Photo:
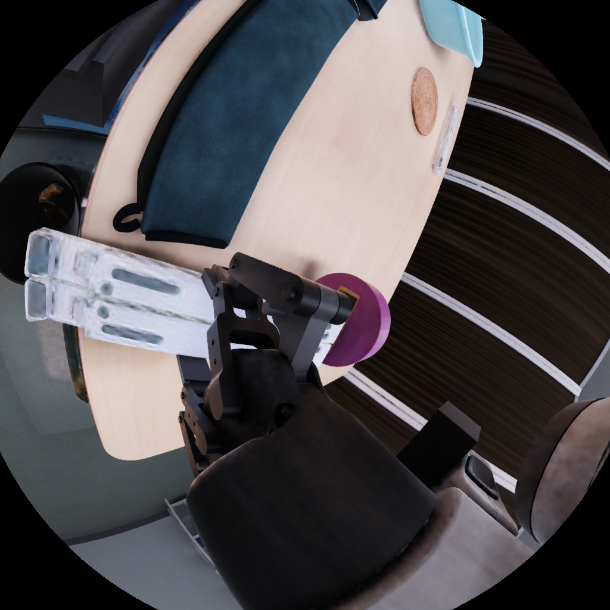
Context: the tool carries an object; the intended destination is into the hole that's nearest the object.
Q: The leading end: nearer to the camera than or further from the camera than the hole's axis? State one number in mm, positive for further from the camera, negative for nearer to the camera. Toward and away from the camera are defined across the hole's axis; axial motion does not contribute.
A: 5
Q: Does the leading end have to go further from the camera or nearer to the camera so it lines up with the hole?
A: nearer
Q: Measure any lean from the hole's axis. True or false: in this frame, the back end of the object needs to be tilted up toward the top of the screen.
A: False
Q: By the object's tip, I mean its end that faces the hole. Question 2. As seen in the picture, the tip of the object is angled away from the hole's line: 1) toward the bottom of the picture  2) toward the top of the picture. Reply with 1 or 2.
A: 1
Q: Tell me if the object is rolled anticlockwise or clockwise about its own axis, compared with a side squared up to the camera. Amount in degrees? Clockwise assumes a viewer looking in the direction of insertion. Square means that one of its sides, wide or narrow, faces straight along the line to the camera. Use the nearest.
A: clockwise, 27°
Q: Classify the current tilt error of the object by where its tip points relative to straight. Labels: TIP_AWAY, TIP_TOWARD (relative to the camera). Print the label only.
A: TIP_TOWARD
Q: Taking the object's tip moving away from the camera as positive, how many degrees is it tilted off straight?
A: -13°
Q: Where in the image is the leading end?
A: [327, 340]
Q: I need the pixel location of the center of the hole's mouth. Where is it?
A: [335, 319]
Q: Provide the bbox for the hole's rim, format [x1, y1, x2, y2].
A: [313, 288, 357, 349]
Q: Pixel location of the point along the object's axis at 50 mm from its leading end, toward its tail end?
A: [292, 334]
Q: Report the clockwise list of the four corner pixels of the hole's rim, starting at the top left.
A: [340, 288], [357, 299], [329, 349], [313, 338]
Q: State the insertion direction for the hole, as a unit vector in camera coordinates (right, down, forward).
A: [0.55, 0.08, 0.83]
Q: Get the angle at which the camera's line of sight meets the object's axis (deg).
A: 42°
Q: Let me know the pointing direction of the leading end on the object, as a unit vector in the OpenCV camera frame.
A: [0.72, 0.21, 0.66]
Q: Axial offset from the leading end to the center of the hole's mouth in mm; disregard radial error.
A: Unclear at this size: roughly 0 to 19 mm. A closer look would help.
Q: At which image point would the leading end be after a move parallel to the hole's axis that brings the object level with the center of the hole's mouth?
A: [331, 340]
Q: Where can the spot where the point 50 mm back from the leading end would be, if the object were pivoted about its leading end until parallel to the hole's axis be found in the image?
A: [301, 343]
